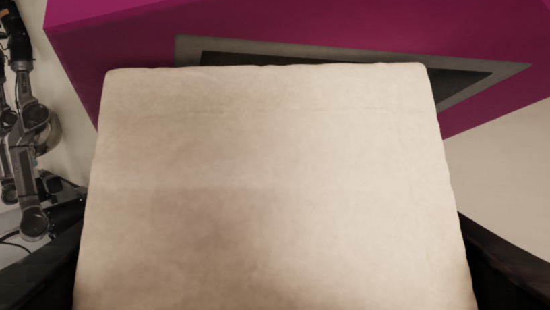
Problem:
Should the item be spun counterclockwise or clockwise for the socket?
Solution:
Clockwise
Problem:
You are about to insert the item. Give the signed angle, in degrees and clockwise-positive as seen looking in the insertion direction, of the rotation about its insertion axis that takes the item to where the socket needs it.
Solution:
+12.3°
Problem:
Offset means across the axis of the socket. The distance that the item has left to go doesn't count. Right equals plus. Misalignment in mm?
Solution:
-15.6 mm
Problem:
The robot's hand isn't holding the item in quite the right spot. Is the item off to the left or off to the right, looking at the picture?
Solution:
It's off to the left.
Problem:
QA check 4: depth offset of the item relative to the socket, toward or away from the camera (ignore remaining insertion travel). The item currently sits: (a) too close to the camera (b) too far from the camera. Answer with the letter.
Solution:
a
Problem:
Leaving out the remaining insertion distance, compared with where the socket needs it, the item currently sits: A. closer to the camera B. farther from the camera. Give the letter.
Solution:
A
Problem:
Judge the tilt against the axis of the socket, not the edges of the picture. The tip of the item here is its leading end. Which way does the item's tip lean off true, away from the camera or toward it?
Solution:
Away
